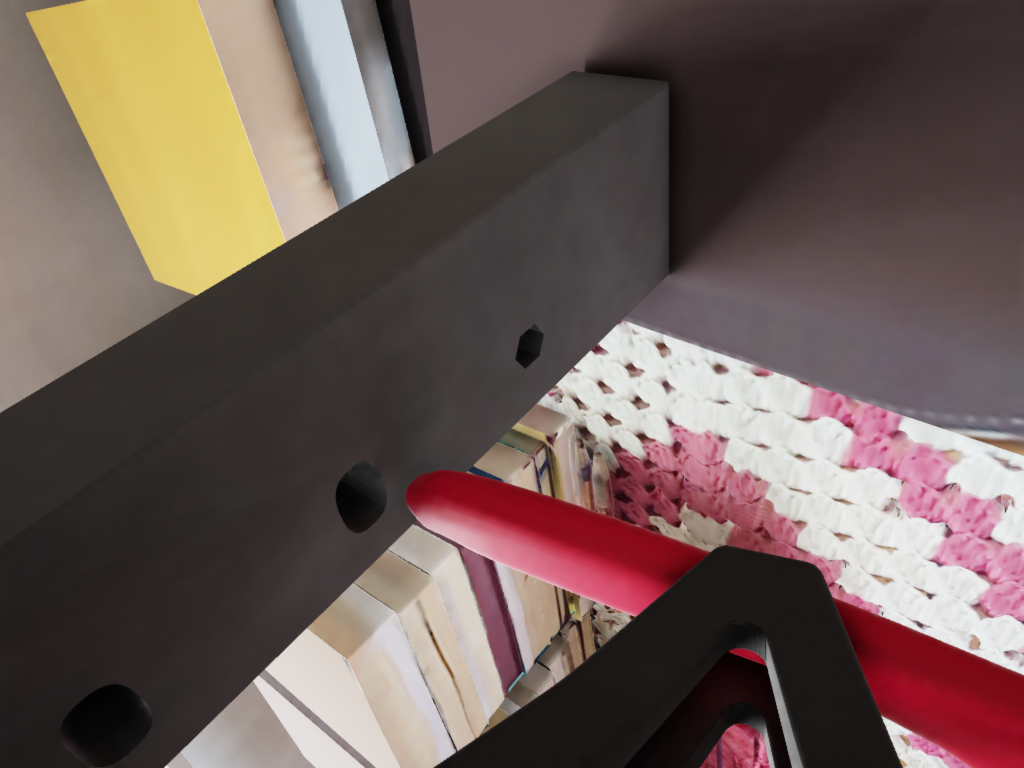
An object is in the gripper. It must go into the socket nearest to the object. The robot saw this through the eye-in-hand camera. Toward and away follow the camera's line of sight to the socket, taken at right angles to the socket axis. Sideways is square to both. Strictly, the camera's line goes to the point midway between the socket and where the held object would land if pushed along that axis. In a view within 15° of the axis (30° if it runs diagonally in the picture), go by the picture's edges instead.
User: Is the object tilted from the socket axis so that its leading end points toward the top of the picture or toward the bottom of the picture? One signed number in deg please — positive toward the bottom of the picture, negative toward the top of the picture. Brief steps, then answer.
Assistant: Leading end at (412, 489)
50 mm back along its center line: (638, 576)
If it were straight, that would be at (627, 614)
The difference has a component of 37.9 px toward the top of the picture
At about 6.25 px/mm, that's 37.9 / 6.25 = 6.1 mm
Its rear end leans asin(6.1 / 50) = 7° that way, so its leading end points toward the bottom of the picture
Answer: 7
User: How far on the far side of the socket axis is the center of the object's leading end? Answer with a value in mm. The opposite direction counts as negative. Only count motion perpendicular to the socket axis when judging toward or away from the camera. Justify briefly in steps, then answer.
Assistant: Leading end at (412, 489), socket at (362, 497)
Gap along the axis ≈ 9.6 mm
Pushed straight in, it lands at (380, 471)
Its miss has a component of 1.5 px further from the camera
Scale that way ≈ 3.08 px/mm
Offset = 1.5 / 3.08 = 0.5 mm
Answer: 0.5
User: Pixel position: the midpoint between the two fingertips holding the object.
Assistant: (767, 591)
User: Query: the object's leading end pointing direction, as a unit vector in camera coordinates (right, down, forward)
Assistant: [-0.81, -0.20, 0.55]
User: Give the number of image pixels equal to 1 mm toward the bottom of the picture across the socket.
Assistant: 5.0
